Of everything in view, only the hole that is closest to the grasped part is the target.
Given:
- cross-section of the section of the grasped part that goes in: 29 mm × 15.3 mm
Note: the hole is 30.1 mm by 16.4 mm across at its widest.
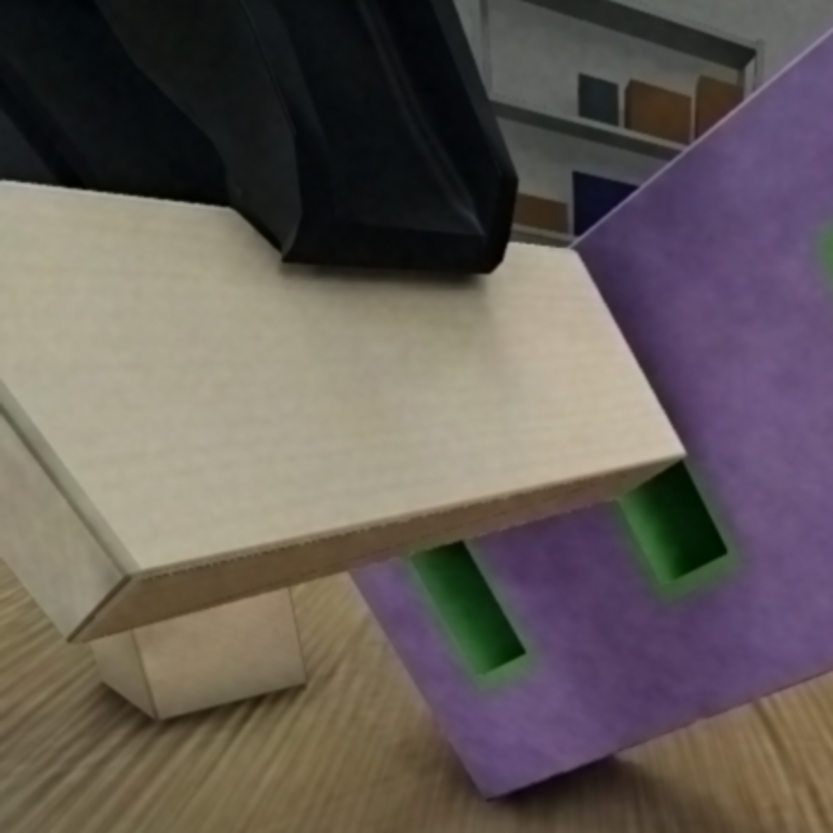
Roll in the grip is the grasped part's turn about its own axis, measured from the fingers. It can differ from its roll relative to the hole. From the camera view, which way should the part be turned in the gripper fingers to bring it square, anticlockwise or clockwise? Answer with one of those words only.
anticlockwise
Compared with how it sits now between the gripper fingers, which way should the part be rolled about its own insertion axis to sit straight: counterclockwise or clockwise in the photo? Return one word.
counterclockwise
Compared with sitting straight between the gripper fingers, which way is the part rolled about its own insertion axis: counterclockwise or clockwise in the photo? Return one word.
clockwise
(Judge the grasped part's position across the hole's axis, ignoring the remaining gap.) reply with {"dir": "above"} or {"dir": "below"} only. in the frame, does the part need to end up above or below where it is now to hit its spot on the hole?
{"dir": "below"}
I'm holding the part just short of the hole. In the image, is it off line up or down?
up
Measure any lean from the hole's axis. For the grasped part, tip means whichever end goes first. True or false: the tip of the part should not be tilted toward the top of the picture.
True
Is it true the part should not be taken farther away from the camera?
No
